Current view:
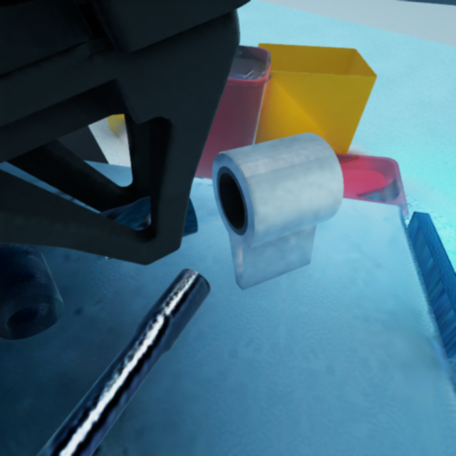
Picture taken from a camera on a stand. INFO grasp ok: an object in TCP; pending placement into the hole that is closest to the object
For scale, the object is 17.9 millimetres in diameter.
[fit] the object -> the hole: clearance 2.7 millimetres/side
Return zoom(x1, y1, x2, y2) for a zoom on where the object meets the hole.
zoom(130, 90, 310, 270)
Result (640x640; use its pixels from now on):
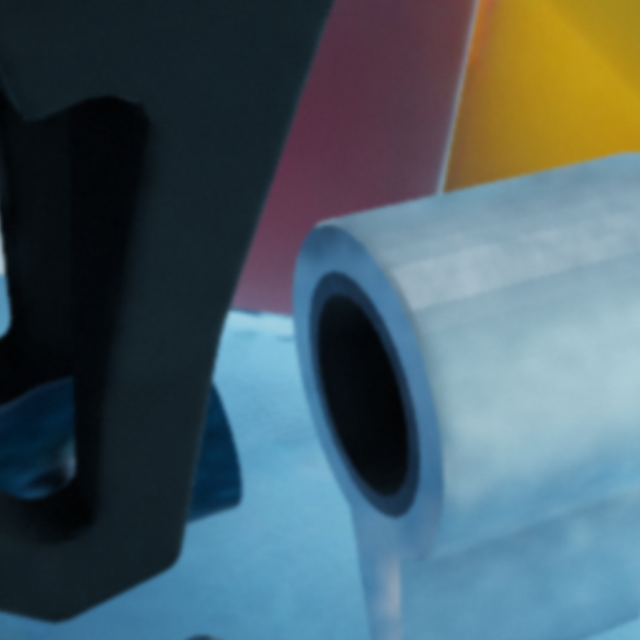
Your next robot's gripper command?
It's lined up and straight, so slide it straight in.
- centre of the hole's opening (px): (360, 397)
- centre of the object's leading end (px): (211, 426)
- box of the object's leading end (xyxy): [181, 343, 243, 506]
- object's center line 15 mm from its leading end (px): (72, 469)
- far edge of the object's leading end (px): (195, 431)
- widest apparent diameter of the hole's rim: 209 px
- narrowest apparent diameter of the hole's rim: 73 px
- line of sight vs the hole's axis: 69°
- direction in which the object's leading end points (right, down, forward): [0.90, -0.31, 0.30]
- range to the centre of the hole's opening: 12.1 cm
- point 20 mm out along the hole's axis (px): (190, 445)
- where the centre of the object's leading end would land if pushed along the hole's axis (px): (362, 383)
